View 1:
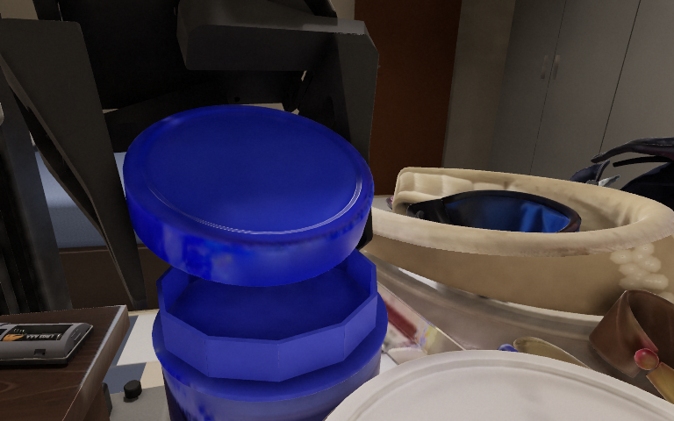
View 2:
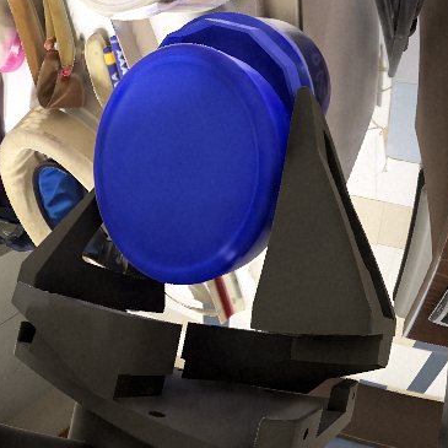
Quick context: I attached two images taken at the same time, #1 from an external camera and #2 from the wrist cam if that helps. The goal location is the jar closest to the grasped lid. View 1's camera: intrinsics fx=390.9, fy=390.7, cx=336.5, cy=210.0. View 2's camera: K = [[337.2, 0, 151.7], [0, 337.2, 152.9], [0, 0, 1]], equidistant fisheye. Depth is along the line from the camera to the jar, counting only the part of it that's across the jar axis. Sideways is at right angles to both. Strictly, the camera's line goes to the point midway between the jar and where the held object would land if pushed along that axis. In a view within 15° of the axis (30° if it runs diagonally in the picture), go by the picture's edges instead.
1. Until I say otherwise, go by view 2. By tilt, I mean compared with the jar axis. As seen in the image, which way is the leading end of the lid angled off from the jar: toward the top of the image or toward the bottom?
bottom
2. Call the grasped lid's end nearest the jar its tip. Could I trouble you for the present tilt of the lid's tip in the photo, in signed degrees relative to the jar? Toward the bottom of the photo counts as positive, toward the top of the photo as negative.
+20°
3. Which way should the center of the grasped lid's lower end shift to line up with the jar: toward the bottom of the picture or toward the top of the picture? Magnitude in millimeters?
Up, 13.6 mm
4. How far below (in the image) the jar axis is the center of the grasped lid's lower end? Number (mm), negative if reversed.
13.6
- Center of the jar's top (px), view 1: [272, 272]
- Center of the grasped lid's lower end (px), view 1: [255, 196]
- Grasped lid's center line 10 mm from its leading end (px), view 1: [257, 171]
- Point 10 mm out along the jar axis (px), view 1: [271, 244]
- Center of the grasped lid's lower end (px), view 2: [191, 164]
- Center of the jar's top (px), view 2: [210, 111]
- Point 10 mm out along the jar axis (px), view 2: [196, 117]
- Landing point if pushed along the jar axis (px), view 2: [221, 145]
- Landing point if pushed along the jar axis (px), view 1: [258, 254]
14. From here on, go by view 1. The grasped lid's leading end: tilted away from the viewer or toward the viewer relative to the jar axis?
Away
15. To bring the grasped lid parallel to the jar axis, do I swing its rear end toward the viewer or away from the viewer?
Away
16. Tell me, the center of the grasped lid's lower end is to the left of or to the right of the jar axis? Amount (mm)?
Left, 4.4 mm
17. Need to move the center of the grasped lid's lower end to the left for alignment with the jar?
No
